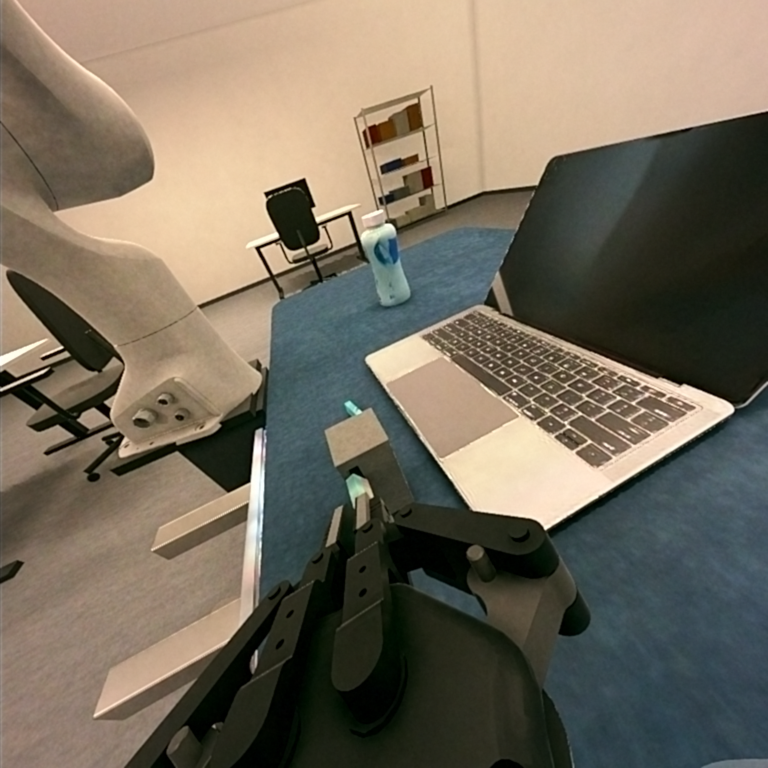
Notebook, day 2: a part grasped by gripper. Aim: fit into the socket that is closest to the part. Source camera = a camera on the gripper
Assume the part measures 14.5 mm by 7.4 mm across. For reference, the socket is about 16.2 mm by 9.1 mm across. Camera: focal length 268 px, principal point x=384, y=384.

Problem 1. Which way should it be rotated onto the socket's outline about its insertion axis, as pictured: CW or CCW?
CW

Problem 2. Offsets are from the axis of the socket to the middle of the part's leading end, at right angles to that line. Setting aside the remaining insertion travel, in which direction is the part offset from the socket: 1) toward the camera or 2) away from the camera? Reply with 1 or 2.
2

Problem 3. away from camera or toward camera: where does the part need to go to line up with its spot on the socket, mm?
toward camera, 4.4 mm

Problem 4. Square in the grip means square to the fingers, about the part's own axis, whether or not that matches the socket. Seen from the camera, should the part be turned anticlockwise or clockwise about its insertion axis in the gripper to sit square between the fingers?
Clockwise
